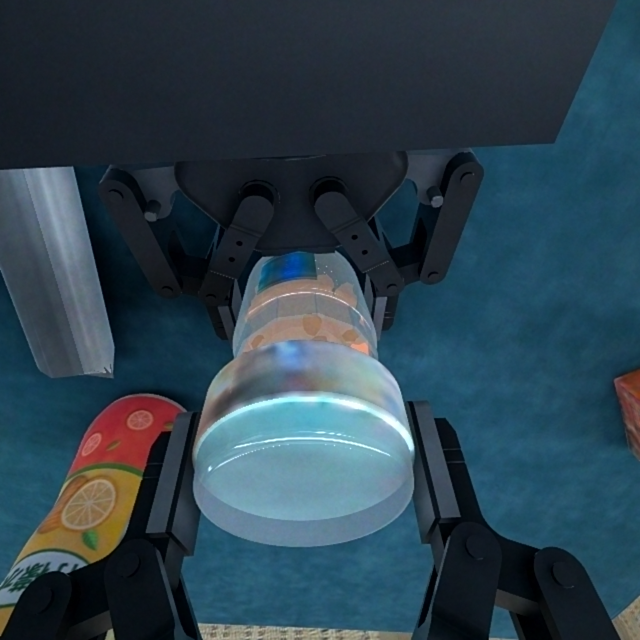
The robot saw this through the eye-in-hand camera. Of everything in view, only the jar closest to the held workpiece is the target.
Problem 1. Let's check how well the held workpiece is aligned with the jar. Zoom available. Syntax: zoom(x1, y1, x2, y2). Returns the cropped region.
zoom(190, 170, 510, 490)
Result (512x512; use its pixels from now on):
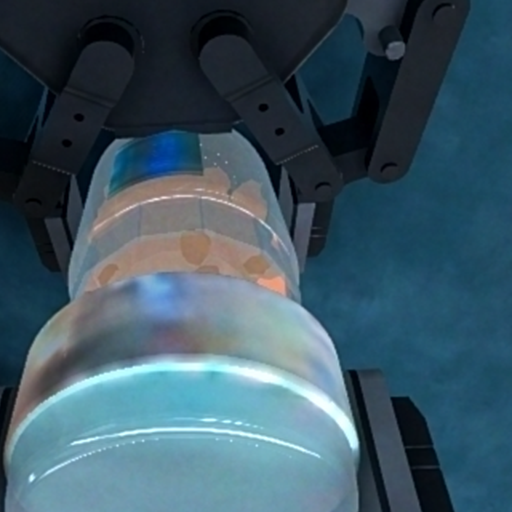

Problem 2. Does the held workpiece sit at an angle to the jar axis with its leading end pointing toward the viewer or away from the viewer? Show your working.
Leading end at (183, 387)
20 mm back along its center line: (183, 469)
If it were straight, that would be at (184, 459)
The difference has a component of 11.0 px away from the viewer
At about 3.61 px/mm, that's 11.0 / 3.61 = 3.0 mm
Its rear end leans asin(3.0 / 20) = 9° that way, so its leading end points toward the viewer
=> Toward

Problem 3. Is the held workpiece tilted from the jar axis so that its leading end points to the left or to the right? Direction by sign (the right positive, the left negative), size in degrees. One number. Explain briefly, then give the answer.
Leading end at (183, 387)
20 mm back along its center line: (183, 469)
If it were straight, that would be at (184, 459)
The difference has a component of 1.4 px to the left
At about 5.2 px/mm, that's 1.4 / 5.2 = 0.3 mm
Its rear end leans asin(0.3 / 20) = 1° that way, so its leading end points to the right
=> 1

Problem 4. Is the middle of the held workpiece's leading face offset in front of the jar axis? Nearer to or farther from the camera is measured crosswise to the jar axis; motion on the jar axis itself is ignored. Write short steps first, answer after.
Leading end at (183, 387), jar at (185, 334)
Gap along the axis ≈ 23.6 mm
Pushed straight on, it lands at (182, 322)
Its miss has a component of 12.9 px toward the viewer
Scale that way ≈ 3.16 px/mm
Offset = 12.9 / 3.16 = 4.1 mm
=> Yes

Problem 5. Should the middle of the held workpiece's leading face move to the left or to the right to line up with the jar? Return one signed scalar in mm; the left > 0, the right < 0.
-0.8
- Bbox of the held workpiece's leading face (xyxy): [26, 270, 338, 473]
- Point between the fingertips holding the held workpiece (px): (183, 399)
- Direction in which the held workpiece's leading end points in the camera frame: [-0.03, -0.62, 0.79]
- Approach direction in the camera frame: [-0.05, -0.49, 0.87]
